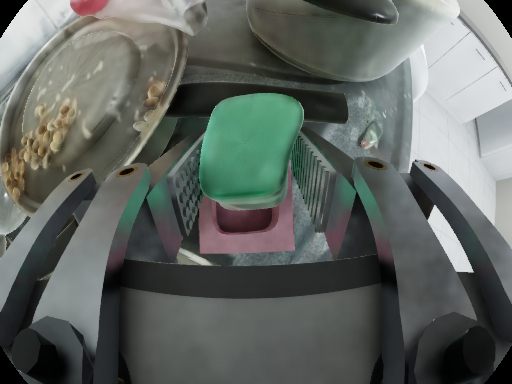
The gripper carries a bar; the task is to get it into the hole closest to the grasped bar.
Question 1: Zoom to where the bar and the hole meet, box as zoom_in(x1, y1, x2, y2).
zoom_in(150, 80, 320, 250)
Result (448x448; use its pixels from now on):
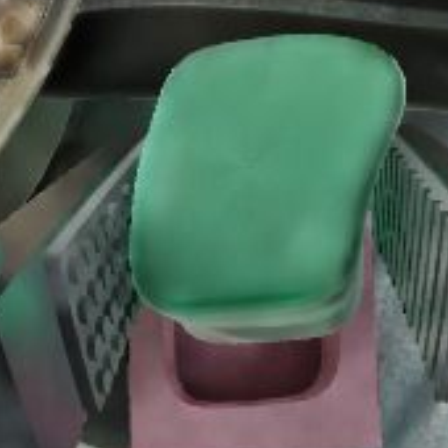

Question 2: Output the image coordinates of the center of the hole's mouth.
(253, 302)

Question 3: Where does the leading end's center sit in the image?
(269, 232)

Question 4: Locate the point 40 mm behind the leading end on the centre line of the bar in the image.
(265, 170)

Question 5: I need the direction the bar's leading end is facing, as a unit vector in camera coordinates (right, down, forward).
[-0.01, 0.11, 0.99]

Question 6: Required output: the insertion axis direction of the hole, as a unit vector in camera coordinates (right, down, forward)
[-0.09, 0.14, 0.99]

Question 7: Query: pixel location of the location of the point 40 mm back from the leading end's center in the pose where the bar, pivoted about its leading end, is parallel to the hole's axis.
(289, 161)

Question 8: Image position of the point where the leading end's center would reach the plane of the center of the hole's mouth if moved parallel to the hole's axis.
(263, 253)

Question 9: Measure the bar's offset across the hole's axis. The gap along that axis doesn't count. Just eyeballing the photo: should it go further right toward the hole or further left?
It should go further left.

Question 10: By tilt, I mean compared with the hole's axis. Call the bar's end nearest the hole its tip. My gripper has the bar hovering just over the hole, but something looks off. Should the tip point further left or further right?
Further left.

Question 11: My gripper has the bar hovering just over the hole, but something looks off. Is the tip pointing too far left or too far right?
Too far right.

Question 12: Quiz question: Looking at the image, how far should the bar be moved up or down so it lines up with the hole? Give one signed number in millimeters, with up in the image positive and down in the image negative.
-13 mm

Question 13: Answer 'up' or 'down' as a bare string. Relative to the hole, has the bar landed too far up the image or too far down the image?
up

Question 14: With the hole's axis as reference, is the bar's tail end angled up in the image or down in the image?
Down

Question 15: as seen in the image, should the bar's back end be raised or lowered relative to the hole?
it should be raised.
